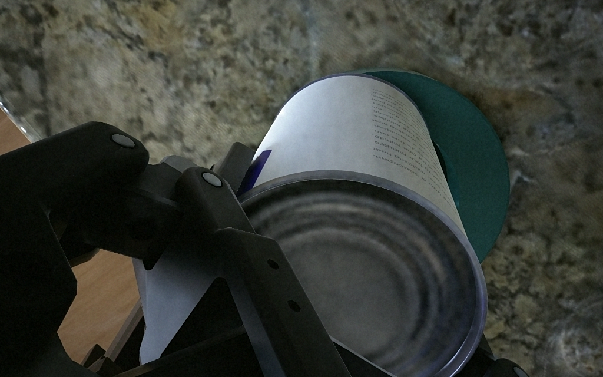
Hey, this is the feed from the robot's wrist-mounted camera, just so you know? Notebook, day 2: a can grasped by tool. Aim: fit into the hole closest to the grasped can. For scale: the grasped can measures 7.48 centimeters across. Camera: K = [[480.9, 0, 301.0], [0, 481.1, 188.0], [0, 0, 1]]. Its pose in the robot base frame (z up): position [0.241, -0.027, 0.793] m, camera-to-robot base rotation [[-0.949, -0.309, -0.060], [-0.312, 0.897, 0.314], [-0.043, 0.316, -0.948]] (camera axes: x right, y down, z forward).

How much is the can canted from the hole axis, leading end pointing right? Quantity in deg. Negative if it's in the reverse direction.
6
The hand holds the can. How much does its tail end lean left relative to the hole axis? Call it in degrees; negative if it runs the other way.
6
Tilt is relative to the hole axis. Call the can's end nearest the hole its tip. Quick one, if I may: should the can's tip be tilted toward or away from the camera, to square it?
Away
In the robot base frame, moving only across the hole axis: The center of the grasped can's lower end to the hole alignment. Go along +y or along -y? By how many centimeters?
1.94 cm +y
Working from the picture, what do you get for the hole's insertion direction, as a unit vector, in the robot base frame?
[0.00, 0.00, -1.00]
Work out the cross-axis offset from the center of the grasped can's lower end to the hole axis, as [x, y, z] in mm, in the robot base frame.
[-24.6, 19.4, 0.0]
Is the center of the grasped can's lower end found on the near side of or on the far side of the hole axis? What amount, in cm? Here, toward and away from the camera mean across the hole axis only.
3.00 cm to the near side
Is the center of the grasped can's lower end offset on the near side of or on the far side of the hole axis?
Near side
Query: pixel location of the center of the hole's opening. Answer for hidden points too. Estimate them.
(380, 201)
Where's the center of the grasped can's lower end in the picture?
(348, 154)
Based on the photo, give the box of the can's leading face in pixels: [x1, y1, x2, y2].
[268, 73, 431, 225]
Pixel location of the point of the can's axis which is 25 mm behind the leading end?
(345, 175)
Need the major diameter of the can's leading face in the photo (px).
163
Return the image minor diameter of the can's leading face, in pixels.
152
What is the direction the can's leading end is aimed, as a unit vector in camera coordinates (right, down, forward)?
[0.12, -0.42, 0.90]
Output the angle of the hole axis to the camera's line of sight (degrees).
21
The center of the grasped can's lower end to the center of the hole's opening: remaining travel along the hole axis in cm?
0.98 cm
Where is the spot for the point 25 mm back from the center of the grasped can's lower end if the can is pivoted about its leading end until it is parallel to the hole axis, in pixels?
(351, 169)
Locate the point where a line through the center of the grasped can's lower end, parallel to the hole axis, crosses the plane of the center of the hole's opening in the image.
(347, 149)
